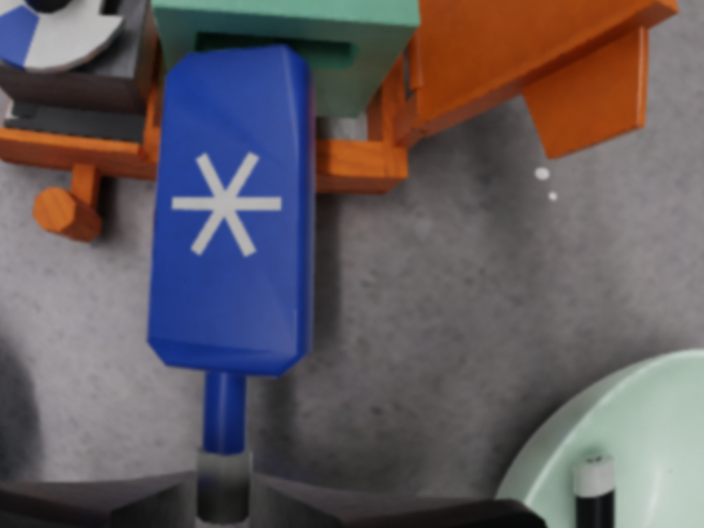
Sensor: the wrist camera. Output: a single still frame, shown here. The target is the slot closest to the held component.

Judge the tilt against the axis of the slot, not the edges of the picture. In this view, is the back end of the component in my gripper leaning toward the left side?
No
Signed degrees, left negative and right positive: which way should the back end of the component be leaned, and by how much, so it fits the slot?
-2°
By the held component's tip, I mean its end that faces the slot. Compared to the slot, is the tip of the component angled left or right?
Left.
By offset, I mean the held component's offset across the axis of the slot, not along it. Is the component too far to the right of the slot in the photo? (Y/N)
N
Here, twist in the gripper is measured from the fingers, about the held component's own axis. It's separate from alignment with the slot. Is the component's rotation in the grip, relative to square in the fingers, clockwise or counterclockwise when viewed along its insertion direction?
Counterclockwise
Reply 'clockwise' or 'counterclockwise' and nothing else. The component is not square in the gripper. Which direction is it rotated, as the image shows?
counterclockwise
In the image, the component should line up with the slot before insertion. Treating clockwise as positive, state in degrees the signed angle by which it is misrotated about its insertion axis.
-19°
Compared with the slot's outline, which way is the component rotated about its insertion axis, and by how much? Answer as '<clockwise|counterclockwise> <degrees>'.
counterclockwise 19
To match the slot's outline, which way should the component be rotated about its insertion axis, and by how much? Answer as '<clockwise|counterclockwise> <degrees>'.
clockwise 19
